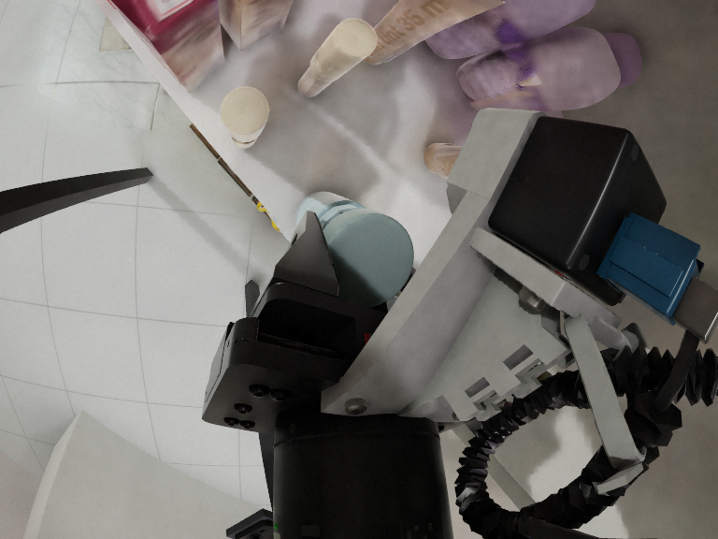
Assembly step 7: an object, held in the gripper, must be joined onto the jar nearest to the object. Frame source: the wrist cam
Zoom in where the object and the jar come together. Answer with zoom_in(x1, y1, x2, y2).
zoom_in(260, 160, 430, 330)
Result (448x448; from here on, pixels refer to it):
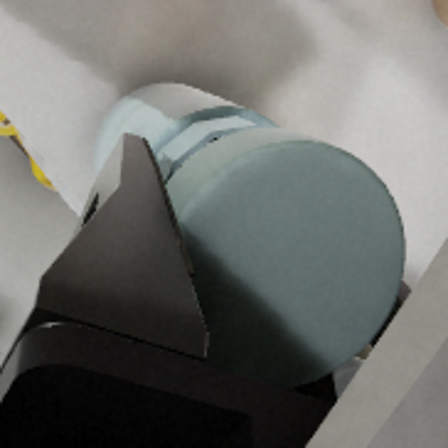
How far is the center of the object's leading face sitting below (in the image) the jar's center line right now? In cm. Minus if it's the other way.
-0.05
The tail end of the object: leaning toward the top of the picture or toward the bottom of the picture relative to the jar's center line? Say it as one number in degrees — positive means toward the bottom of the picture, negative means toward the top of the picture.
0
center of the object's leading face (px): (260, 244)
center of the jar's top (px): (242, 213)
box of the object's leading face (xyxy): [143, 126, 367, 354]
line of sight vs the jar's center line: 23 degrees
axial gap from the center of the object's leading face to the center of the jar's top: 2.32 cm
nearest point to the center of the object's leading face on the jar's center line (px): (284, 244)
